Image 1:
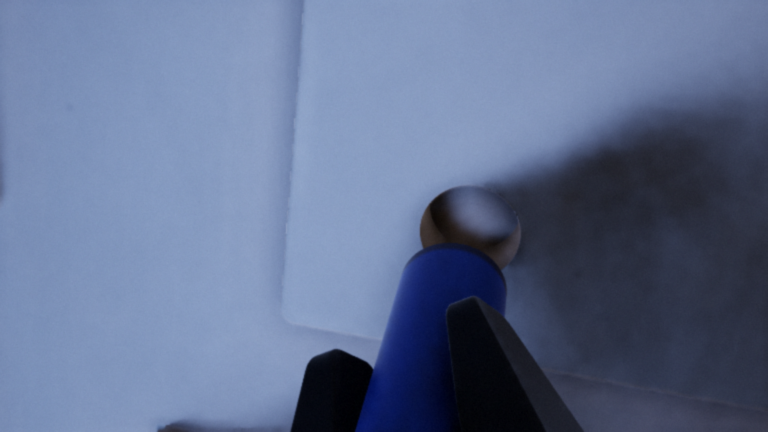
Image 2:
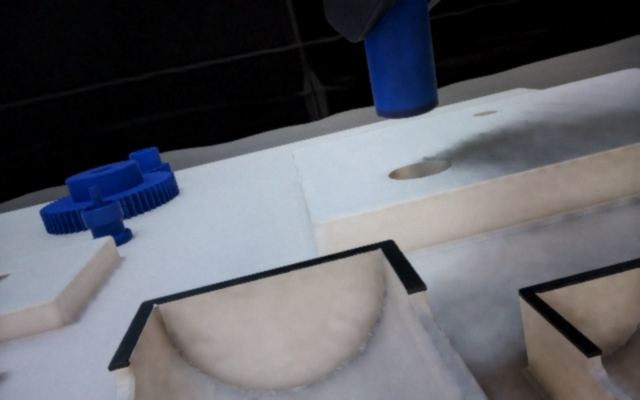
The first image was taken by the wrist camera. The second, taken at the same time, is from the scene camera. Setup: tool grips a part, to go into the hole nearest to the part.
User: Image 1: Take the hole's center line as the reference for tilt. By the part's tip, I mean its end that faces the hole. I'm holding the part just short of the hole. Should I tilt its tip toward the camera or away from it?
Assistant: Away from the camera.
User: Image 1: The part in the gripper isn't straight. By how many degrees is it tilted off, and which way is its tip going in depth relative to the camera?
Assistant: 8°, tip toward the camera
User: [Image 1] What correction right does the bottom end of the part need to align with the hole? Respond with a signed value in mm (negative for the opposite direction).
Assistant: 0.8
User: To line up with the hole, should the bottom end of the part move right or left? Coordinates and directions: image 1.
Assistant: right
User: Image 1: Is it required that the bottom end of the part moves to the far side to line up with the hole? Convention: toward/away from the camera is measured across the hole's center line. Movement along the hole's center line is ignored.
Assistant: no
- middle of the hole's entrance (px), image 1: [469, 233]
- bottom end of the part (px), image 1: [453, 287]
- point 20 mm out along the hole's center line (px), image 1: [459, 282]
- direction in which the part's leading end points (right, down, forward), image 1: [0.18, -0.47, 0.87]
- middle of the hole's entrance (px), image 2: [419, 169]
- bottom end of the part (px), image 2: [407, 109]
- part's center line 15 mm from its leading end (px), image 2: [398, 51]
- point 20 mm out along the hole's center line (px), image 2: [406, 96]
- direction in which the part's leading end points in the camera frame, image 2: [0.20, 0.90, 0.39]
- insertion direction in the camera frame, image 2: [0.22, 0.94, 0.26]
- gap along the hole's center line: 17.0 mm
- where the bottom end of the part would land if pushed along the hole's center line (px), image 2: [418, 172]
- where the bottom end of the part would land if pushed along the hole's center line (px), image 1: [462, 245]
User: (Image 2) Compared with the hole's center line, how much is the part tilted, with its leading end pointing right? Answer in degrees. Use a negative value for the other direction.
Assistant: -2
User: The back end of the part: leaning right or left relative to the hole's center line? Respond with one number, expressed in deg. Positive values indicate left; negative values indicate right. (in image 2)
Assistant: -2
